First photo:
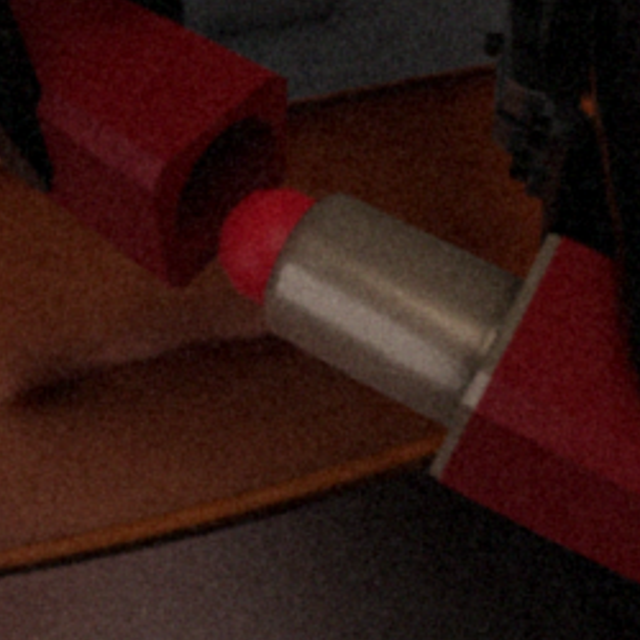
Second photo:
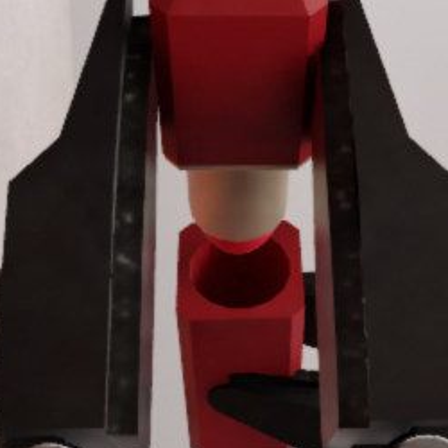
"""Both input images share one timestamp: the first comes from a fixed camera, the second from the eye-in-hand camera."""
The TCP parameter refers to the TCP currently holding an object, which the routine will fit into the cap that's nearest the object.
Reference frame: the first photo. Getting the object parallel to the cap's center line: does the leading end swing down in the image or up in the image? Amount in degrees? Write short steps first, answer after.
Leading end at (232, 223)
30 mm back along its center line: (495, 358)
If it were straight, that would be at (481, 381)
The difference has a component of 26.5 px up in the image
At about 10.78 px/mm, that's 26.5 / 10.78 = 2.5 mm
Its tail end leans asin(2.5 / 30) = 5° that way, so its leading end points down in the image
Final answer: Up, 5 deg
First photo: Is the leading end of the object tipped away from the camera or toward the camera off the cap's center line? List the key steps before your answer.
If it were straight, the object would be seen about 64° from end-on
It's seen about 66° from end-on
Its tail end leans 66 - 64 = 2° away from the camera, so its leading end points toward the camera
Final answer: Toward
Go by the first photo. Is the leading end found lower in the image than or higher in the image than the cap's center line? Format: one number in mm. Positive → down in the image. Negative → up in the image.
3.2
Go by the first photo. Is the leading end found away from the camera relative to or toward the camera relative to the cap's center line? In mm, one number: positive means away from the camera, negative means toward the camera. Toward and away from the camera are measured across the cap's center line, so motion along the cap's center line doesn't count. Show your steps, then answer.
The first photo: leading end at (232, 223), cap at (227, 184)
The second photo: leading end at (238, 237), cap at (240, 268)
Let g be the gap along the axis, d the offset away from the first photo's camera, and s the offset downward in the first photo
s ≈ 3.2 mm
In the first photo it looks 2.5 mm out along the axis: 0.89 g + 0.46 d - 0.01 s = 2.5
In the second photo it looks -0.2 mm across the axis (right is positive): -0.86 d - 0.51 s = -0.2
Solving: g = 3.7 mm, d = -1.7 mm
Final answer: -1.7
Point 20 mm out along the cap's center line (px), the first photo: (381, 280)
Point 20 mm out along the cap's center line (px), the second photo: (238, 184)
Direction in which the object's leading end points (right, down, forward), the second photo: [-0.05, 0.62, 0.79]
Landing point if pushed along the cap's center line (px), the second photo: (238, 251)
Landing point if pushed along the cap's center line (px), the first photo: (205, 205)
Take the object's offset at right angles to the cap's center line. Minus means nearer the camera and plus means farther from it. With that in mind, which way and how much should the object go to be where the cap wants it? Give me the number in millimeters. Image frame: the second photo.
-3.6 mm
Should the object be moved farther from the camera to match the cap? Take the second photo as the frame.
No
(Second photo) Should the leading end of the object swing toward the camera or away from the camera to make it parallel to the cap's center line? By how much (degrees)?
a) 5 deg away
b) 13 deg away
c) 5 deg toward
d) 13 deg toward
c
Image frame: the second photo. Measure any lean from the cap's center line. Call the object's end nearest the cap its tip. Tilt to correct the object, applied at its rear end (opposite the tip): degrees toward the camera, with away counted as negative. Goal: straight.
-5°
